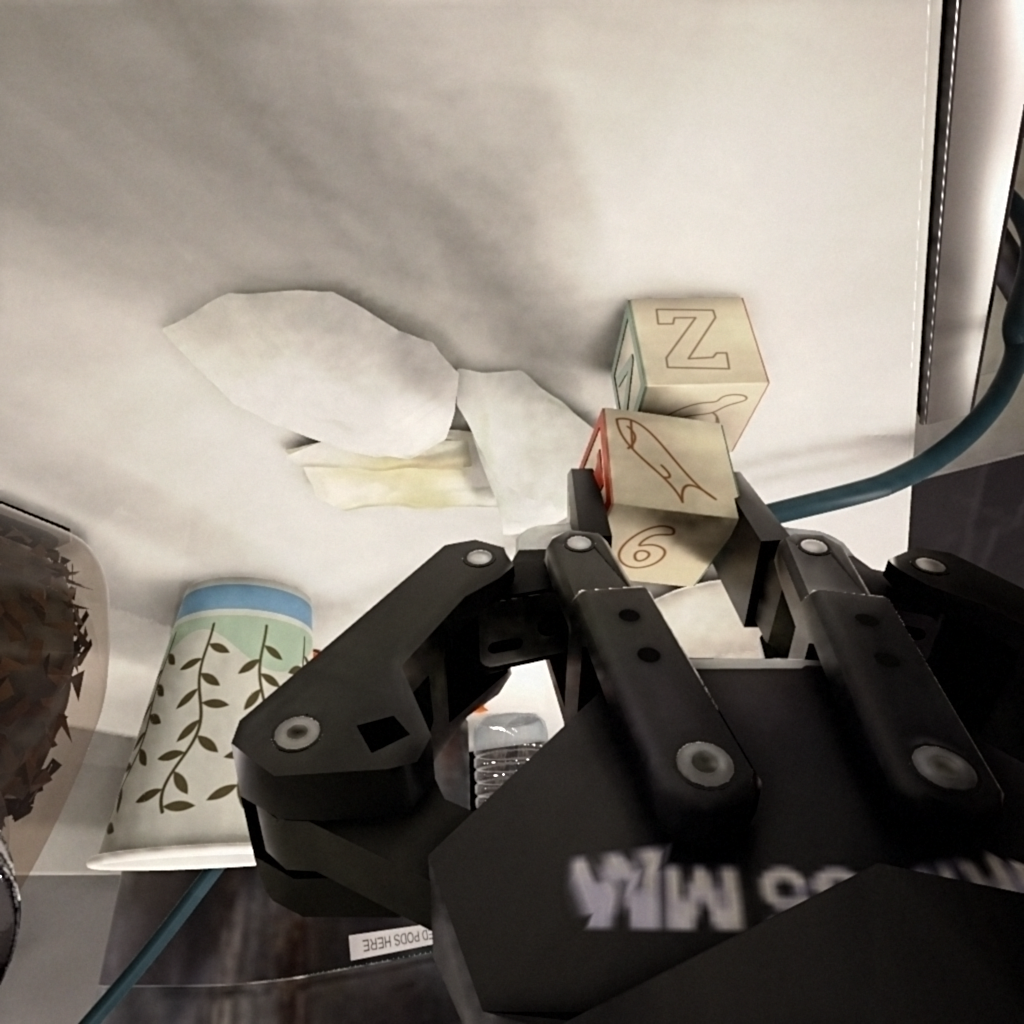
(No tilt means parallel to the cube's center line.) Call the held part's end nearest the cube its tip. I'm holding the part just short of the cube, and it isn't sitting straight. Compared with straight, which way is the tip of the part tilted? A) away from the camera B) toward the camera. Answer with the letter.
A
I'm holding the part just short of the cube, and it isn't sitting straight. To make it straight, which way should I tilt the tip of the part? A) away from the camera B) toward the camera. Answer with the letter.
B
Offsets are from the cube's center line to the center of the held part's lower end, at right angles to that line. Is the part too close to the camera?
No.
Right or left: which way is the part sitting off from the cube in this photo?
left
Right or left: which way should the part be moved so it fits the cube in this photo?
right
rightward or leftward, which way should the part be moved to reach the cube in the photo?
rightward
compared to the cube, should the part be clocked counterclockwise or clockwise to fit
counterclockwise
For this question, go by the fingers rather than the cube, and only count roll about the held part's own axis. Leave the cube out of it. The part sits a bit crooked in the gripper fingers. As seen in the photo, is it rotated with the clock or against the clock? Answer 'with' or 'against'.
with
